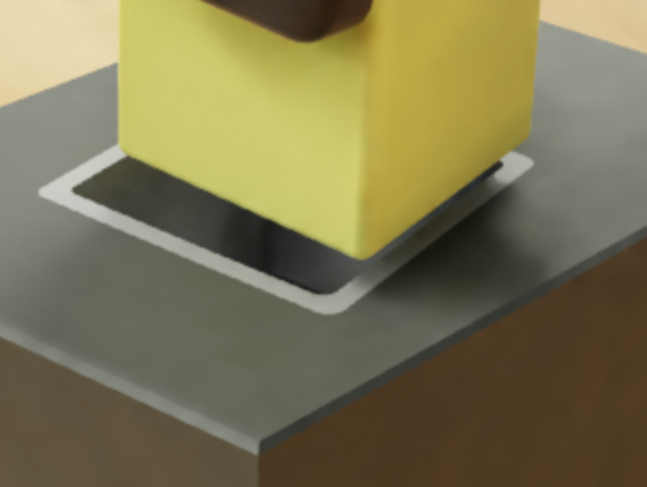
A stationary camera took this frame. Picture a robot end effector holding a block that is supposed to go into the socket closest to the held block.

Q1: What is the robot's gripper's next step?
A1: Swing the block's rear end 2° further from the camera, pivoting on its lower end. Move the block 3 mm to the left and 3 mm further from the camera. Then slide it straight in.
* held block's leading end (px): x=328, y=147
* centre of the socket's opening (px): x=291, y=177
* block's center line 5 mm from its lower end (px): x=330, y=94
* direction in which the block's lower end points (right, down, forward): [-0.07, 0.93, 0.37]
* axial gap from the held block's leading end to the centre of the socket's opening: 4 mm
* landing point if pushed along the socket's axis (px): x=328, y=189
